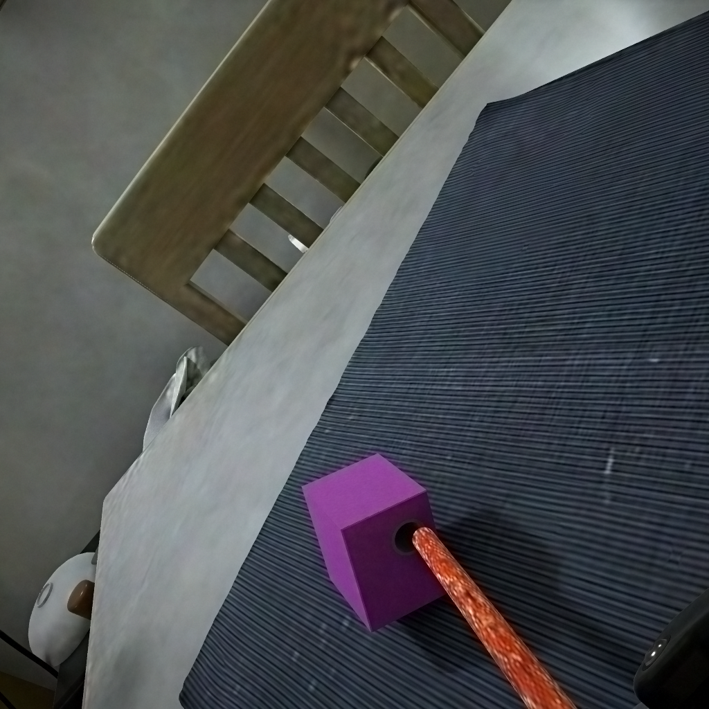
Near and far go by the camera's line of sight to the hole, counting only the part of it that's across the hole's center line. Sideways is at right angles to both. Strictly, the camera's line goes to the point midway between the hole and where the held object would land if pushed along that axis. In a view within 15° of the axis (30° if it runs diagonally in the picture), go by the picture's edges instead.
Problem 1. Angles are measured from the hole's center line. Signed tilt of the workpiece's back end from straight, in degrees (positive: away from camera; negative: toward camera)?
-15°
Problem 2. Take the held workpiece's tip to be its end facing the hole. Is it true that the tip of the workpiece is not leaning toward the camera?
Yes
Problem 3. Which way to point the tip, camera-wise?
Toward the camera.
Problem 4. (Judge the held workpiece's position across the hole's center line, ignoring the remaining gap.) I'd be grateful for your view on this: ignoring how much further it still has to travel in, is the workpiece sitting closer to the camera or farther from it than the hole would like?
closer
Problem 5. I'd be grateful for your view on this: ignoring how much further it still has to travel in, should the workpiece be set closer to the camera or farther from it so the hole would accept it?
farther
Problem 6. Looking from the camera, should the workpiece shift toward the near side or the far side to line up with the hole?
Far side
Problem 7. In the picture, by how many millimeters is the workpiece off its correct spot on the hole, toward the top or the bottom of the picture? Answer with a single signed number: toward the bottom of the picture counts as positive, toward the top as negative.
-3.3 mm
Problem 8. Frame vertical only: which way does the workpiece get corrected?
Toward the bottom
